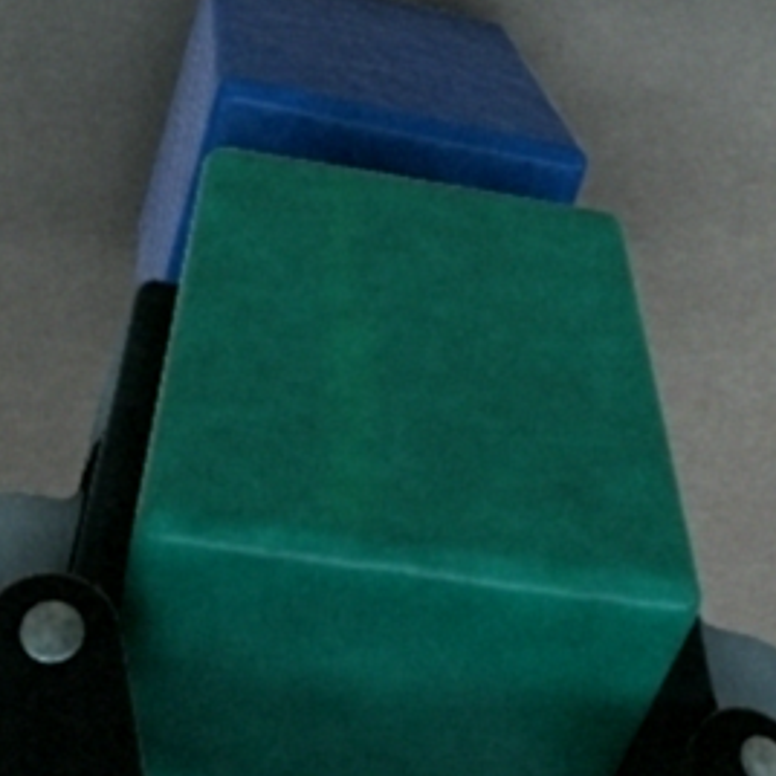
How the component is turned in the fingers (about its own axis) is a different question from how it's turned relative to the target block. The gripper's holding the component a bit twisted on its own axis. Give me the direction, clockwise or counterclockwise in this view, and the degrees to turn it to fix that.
Clockwise, 6°
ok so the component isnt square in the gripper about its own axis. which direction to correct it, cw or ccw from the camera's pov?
cw
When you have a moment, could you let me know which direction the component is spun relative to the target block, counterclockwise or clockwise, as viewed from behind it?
Counterclockwise
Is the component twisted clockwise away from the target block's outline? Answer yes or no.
No
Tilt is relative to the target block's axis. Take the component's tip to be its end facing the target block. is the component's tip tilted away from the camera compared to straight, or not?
no
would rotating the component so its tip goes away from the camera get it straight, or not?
yes
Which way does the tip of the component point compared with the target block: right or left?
Right
